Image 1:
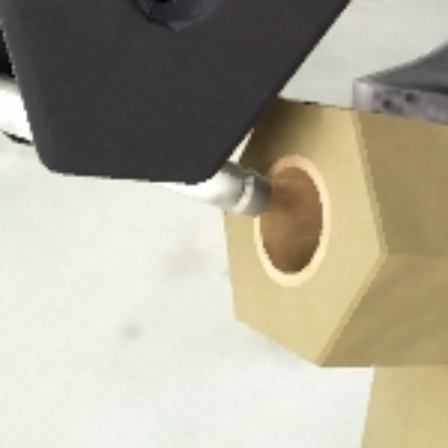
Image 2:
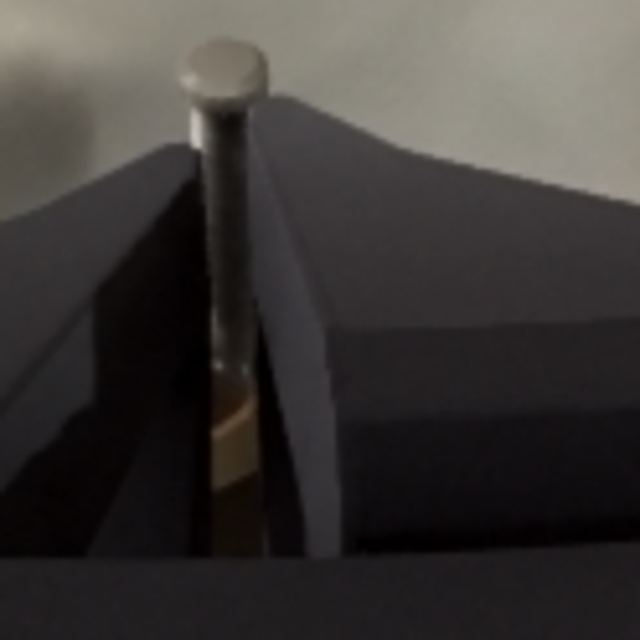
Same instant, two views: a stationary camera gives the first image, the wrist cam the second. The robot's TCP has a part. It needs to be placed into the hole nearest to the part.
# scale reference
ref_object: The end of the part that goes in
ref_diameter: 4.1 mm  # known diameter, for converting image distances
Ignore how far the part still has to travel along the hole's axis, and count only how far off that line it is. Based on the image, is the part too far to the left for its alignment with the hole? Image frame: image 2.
No

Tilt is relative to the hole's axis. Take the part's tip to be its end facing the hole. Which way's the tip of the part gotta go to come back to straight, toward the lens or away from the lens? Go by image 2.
Toward

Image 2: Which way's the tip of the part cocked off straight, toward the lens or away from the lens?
Away

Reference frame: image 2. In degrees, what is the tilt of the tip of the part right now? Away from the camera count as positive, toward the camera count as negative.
+11°

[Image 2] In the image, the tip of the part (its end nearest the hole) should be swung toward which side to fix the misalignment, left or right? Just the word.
right

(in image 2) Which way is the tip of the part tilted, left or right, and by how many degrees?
Left, 11 degrees

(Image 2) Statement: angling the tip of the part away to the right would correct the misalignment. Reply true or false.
true
